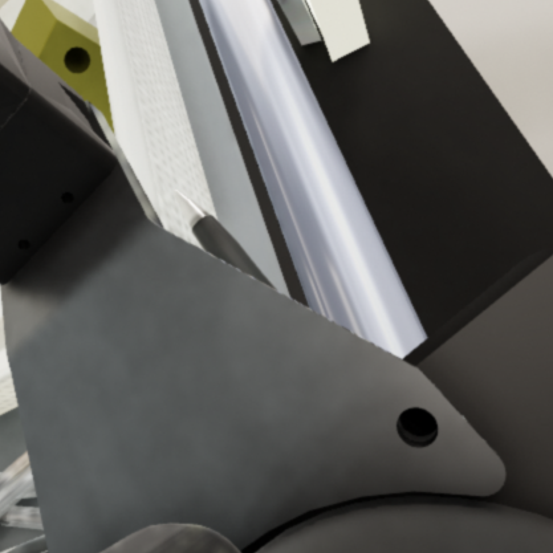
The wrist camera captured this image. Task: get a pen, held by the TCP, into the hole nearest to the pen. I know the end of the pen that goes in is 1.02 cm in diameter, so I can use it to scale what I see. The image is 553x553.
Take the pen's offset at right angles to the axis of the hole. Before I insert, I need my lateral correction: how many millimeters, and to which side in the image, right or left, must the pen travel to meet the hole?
1 mm, right

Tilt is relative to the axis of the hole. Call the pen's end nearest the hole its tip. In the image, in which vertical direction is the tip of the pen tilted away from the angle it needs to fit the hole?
Up

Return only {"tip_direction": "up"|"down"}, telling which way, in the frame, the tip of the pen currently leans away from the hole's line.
{"tip_direction": "up"}

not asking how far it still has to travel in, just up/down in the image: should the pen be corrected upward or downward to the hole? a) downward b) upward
a

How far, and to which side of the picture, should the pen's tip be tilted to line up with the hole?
7.0° to the right

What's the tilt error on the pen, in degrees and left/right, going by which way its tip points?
7.0° left

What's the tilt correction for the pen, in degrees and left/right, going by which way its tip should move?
7.0° right
